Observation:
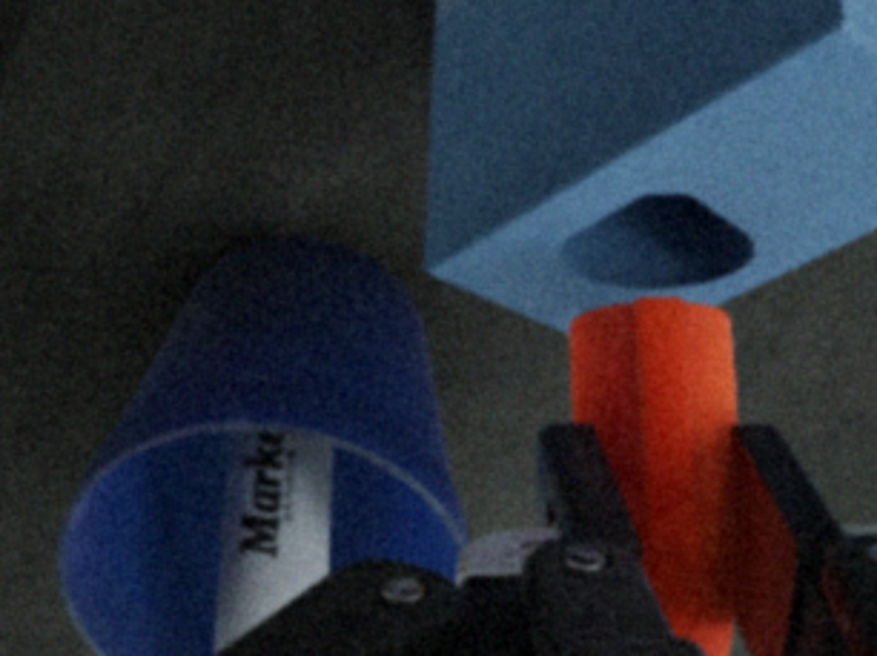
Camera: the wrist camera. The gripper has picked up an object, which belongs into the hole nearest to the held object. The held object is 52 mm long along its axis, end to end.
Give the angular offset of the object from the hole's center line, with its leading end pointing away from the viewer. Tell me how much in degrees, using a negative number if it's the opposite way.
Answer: -7
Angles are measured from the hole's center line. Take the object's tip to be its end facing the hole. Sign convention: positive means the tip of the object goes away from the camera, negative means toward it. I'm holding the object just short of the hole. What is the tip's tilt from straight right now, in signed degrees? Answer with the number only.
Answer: -7
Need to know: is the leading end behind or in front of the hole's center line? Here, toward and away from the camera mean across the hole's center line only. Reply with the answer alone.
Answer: Behind
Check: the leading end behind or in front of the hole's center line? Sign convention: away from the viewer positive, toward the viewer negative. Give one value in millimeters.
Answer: 4.0
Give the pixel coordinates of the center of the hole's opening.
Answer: (657, 249)
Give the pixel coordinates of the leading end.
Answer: (649, 320)
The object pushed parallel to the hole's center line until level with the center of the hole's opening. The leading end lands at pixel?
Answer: (646, 264)
